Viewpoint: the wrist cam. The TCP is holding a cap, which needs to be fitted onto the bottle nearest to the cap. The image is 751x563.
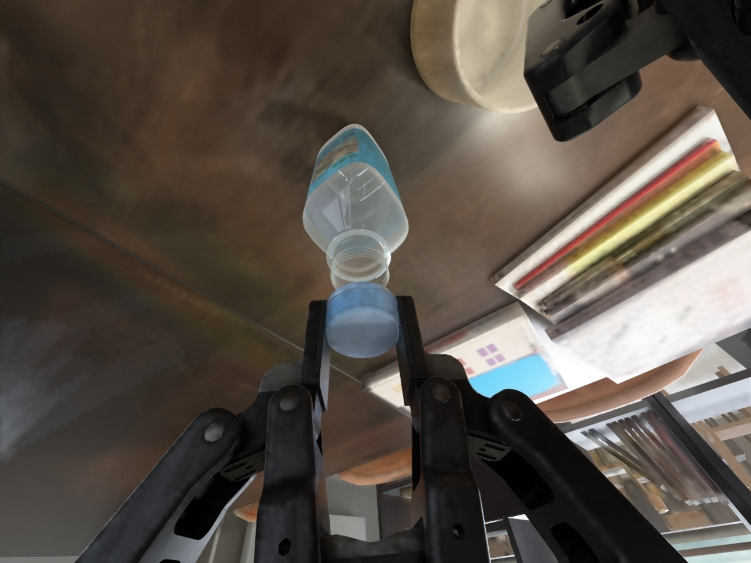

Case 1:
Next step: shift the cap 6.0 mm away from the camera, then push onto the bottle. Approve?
Not yet. That move goes the wrong way. Tilt the cap's back end 3° away from the camera, pivoting on its leading end. Shift the cap 6.0 mm toward the camera. Then push it straight on.
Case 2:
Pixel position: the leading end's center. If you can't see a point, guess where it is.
(362, 308)
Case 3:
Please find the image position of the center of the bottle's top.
(360, 278)
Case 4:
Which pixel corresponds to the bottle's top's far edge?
(361, 299)
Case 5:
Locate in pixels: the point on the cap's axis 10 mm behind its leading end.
(362, 325)
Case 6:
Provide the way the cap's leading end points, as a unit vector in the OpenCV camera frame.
[-0.06, -0.63, 0.78]
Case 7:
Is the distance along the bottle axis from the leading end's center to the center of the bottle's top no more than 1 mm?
No
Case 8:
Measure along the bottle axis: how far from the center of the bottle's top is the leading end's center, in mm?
12.7 mm
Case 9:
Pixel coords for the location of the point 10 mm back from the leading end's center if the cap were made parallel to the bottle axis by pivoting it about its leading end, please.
(363, 326)
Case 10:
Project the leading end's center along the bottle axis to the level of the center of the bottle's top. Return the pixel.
(361, 288)
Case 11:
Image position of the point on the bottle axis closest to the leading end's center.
(361, 298)
